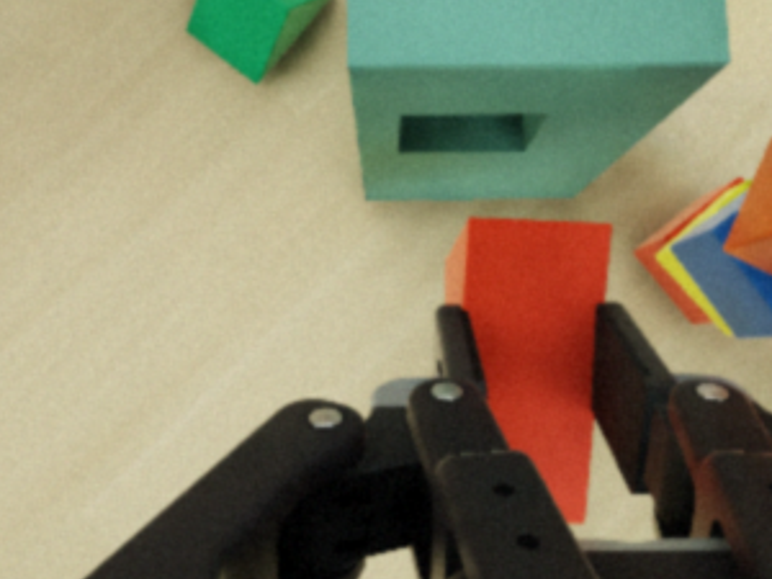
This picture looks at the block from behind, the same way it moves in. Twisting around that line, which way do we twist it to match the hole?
Counterclockwise.
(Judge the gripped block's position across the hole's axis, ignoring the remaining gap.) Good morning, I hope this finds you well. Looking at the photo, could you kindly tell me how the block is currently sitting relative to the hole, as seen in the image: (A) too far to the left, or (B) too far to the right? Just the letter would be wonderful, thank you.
B
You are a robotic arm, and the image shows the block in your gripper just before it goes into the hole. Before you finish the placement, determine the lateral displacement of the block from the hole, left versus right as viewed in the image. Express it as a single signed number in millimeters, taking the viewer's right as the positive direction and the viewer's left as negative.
+11 mm
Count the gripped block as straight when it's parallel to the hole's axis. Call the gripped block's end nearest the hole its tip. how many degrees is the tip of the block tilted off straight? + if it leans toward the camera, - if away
-11°
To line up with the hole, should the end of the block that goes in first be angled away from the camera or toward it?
toward
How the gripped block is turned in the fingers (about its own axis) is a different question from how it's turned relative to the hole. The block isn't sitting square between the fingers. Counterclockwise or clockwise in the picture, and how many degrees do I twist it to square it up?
Counterclockwise, 5°
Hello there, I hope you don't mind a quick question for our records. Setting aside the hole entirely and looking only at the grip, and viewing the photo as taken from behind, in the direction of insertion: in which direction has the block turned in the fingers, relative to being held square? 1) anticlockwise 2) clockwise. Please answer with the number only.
2
